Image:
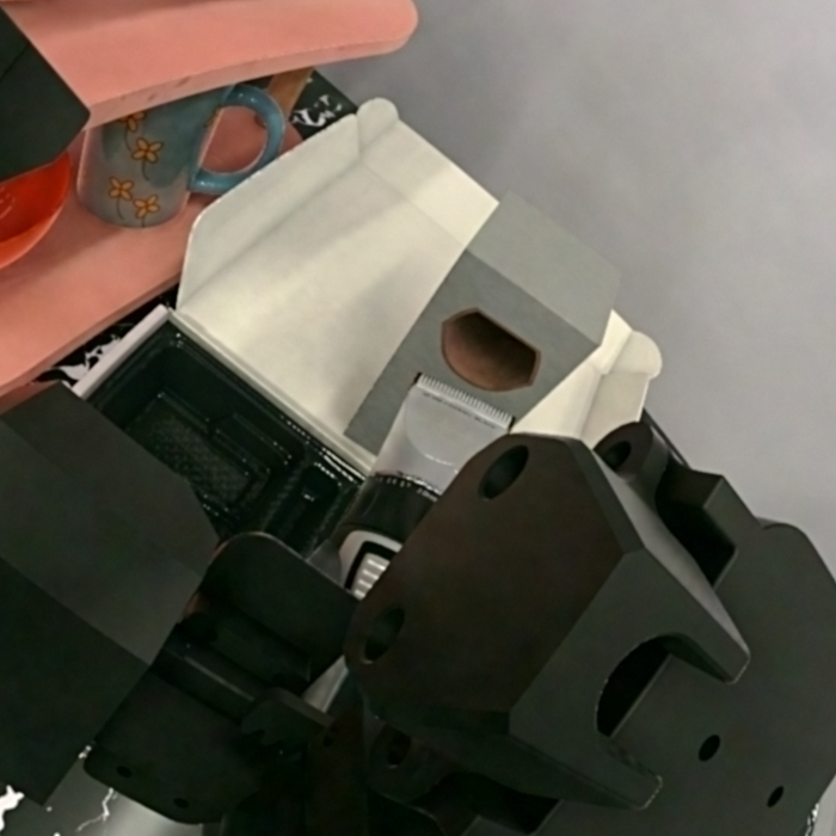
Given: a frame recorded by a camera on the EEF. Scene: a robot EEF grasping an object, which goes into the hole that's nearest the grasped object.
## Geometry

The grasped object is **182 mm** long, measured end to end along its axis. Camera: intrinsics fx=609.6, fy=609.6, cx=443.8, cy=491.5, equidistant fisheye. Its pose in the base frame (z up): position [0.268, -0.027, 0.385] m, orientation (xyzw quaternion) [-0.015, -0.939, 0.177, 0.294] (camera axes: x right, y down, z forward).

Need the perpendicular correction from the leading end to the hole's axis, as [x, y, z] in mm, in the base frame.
[-0.9, 0.6, -4.5]
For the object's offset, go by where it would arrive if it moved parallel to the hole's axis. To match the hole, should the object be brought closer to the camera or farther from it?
Farther
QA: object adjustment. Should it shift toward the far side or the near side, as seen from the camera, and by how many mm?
Far side, 5 mm
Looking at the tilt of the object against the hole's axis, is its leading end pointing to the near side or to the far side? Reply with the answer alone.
near side
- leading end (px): (468, 393)
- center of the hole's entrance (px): (488, 353)
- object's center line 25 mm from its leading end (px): (444, 439)
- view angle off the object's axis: 49°
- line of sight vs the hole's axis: 41°
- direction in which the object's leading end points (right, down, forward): [0.36, -0.77, 0.53]
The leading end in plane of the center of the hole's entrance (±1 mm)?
no
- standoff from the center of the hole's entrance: 32 mm
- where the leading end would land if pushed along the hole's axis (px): (492, 346)
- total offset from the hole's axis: 5 mm
